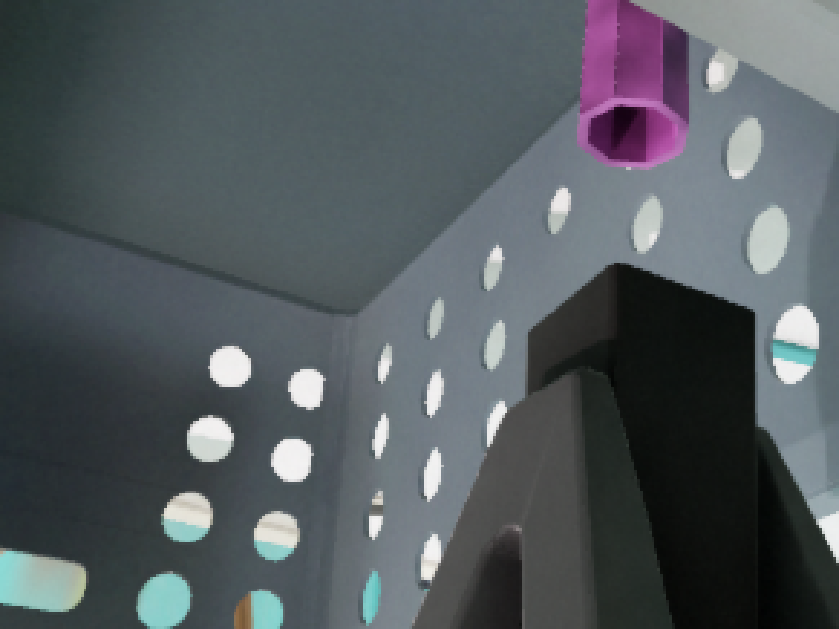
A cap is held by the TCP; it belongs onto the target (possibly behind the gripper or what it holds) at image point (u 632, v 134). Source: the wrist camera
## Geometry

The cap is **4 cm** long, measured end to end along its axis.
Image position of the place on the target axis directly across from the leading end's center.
(625, 324)

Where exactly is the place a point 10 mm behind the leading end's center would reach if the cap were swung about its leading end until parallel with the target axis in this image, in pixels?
(638, 406)

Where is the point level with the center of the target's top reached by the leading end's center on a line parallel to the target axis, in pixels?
(644, 135)

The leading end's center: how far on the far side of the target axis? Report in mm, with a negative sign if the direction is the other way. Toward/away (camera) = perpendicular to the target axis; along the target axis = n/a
0.1

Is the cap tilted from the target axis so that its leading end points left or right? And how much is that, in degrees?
0.9° left

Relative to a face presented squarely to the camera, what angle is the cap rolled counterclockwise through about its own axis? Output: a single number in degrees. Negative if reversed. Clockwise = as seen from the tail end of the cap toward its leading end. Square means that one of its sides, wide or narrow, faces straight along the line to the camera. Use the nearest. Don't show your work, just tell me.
-34.1
